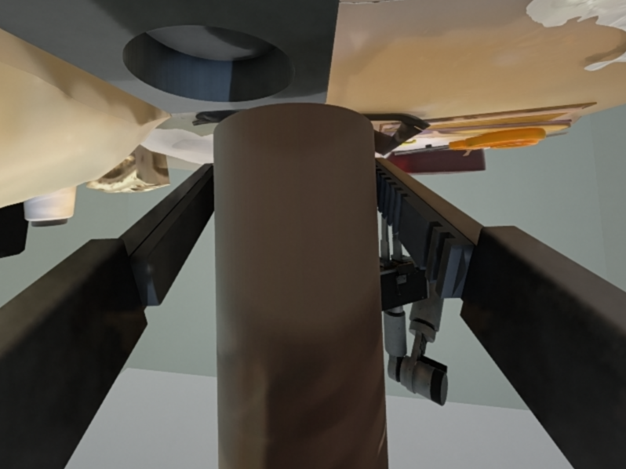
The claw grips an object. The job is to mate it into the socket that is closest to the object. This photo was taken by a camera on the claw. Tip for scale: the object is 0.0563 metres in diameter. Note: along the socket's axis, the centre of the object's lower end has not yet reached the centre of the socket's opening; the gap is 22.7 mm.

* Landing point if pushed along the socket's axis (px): [290, 75]
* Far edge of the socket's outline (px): [225, 102]
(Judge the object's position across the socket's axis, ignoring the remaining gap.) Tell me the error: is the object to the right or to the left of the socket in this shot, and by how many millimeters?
To the right, 27.4 millimeters
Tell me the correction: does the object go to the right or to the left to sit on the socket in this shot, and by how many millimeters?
To the left, 27.4 millimeters
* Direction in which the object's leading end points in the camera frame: [-0.03, -0.98, 0.18]
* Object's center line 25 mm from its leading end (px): [295, 203]
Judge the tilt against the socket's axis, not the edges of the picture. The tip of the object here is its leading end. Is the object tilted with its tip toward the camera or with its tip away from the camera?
It's tilted 7° with its tip away from the camera.
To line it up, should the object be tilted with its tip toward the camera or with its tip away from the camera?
Tilt it 7° with its tip toward the camera.
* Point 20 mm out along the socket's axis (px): [217, 129]
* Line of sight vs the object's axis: 71°
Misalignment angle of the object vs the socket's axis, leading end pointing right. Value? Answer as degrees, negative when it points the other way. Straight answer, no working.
1
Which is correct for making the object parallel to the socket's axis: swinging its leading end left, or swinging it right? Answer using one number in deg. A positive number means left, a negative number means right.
1
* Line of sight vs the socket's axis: 66°
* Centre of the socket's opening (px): [216, 75]
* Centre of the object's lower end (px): [292, 135]
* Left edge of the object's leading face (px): [214, 134]
